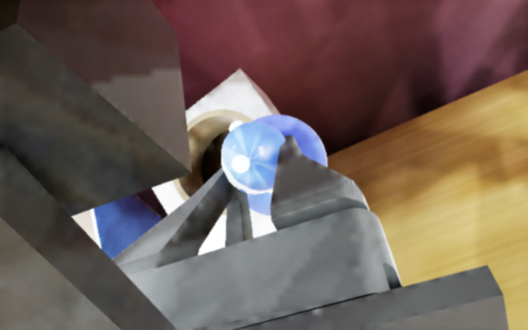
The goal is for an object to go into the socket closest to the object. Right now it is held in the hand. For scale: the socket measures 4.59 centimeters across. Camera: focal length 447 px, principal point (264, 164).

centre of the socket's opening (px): (218, 161)
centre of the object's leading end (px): (277, 165)
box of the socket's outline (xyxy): [175, 115, 264, 208]
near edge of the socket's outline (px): (261, 177)
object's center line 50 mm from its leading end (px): (244, 162)
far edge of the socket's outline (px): (178, 147)
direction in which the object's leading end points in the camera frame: [0.26, 0.03, 0.97]
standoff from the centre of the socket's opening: 9.1 mm
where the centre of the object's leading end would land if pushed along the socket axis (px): (282, 167)
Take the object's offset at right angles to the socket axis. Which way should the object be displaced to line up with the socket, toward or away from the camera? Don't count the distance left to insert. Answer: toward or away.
away
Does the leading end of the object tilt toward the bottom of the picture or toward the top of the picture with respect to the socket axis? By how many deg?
up, 4 deg
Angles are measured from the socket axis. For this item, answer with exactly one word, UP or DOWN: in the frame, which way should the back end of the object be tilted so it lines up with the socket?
UP
